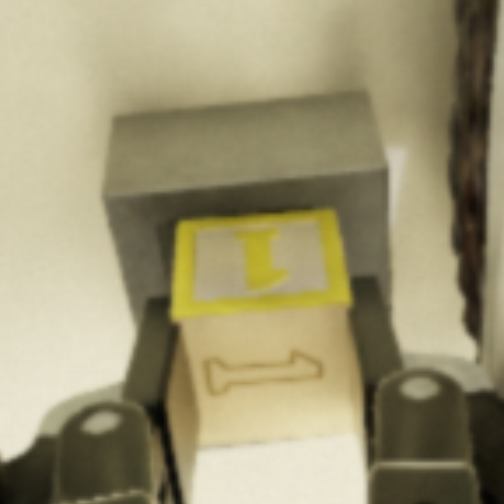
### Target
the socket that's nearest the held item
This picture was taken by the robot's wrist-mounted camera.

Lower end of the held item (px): (262, 277)
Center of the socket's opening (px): (244, 276)
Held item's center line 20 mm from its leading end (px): (264, 342)
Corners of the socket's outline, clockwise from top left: (153, 222), (316, 205), (325, 325), (179, 341)
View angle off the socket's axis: 40 degrees
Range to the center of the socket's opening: 19.2 cm
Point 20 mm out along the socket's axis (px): (247, 345)
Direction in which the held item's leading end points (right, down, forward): [-0.08, -0.55, 0.83]
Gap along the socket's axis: 3 mm
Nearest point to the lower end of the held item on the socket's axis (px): (244, 285)
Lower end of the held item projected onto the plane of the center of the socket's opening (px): (261, 268)
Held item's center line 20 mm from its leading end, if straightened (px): (267, 348)
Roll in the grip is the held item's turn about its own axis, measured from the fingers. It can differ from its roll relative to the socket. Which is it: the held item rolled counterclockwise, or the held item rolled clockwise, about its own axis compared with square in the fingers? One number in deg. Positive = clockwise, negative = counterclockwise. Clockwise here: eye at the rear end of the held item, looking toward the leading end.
1
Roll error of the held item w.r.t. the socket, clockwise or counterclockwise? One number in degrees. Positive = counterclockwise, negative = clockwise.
-2
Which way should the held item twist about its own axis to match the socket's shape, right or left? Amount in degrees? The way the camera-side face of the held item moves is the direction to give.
2 degrees left
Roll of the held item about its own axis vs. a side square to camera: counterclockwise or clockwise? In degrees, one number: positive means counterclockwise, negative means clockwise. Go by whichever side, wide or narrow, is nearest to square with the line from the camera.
2
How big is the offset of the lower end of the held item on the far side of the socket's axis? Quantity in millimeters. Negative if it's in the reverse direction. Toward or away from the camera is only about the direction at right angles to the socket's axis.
-2
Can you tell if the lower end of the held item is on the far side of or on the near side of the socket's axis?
Near side
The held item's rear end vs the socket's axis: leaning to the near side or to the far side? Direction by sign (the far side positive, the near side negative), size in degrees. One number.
-4
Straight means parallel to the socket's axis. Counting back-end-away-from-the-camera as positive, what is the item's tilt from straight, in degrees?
-4 degrees
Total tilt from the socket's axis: 4 degrees
